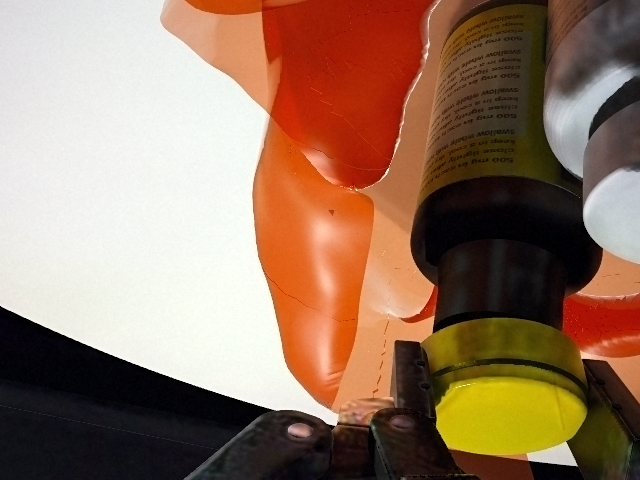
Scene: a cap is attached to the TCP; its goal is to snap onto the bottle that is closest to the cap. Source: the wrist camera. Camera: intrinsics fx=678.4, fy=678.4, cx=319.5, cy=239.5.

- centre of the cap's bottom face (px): (494, 364)
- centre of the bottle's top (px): (495, 341)
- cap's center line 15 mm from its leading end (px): (499, 421)
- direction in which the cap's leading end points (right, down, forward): [0.09, -0.76, 0.65]
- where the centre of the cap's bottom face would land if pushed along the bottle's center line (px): (496, 341)
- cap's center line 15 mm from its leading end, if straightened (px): (490, 423)
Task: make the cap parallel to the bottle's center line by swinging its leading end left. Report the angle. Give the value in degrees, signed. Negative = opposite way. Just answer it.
-8
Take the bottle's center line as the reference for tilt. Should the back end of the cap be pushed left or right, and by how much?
Left, 8°
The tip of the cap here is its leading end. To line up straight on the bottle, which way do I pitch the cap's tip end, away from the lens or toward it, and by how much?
Toward the lens, 7°
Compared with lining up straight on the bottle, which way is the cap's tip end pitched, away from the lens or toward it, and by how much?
Away from the lens, 7°
